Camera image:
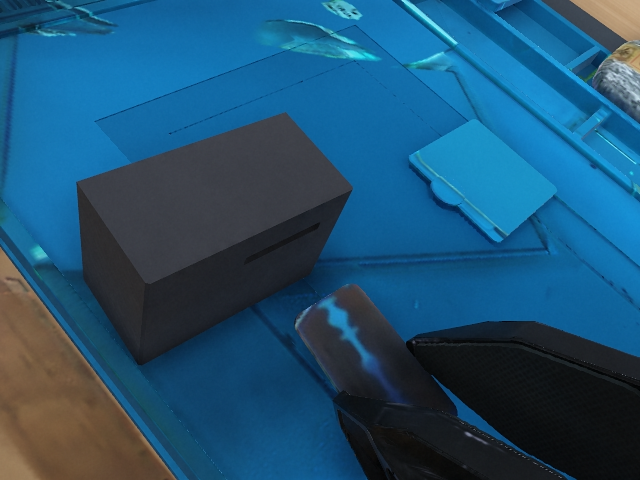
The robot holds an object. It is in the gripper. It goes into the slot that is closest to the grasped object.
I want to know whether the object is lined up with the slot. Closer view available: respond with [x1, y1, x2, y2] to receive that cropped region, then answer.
[140, 120, 470, 450]
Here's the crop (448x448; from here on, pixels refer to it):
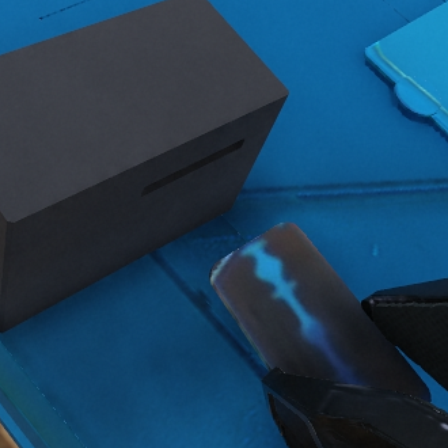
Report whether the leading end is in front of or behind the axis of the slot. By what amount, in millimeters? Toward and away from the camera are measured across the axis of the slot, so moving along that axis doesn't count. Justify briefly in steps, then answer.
Leading end at [248, 241], slot at [195, 166]
Gap along the axis ≈ 18.8 mm
Pushed straight in, it lands at [184, 162]
Its miss has a component of 9.4 px toward the viewer
Scale that way ≈ 1.96 px/mm
Offset = 9.4 / 1.96 = 4.8 mm
Final answer: In front, 4.8 mm
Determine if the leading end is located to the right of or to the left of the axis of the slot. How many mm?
Left, 1.0 mm
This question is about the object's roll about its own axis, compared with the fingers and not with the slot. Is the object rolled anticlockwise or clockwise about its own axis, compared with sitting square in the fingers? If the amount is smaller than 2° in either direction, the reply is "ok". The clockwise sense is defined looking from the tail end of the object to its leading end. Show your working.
Across its leading end, its midline runs from [204, 267] to [289, 218]
Square in the fingers, that would run from [204, 267] to [289, 218]
So it's rolled about 0°
Final answer: ok
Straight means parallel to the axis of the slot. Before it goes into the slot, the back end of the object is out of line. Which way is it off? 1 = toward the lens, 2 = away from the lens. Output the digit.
2
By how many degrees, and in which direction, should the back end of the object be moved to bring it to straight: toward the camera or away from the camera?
5°, toward the camera
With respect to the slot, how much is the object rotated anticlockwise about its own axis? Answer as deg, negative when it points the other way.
1
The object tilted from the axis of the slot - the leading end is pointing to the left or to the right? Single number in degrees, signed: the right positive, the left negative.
3
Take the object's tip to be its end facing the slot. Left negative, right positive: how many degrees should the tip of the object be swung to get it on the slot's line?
-3°
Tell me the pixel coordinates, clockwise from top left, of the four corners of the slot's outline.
[143, 187], [245, 137], [241, 147], [140, 197]
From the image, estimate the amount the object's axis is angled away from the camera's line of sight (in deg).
81°
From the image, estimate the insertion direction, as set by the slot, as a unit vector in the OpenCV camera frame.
[-0.61, -0.73, 0.32]
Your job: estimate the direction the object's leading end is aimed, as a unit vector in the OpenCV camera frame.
[-0.58, -0.78, 0.24]
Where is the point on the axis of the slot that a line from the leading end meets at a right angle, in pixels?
[257, 243]
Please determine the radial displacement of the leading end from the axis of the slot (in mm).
4.9 mm
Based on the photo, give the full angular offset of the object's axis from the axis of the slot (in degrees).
6°
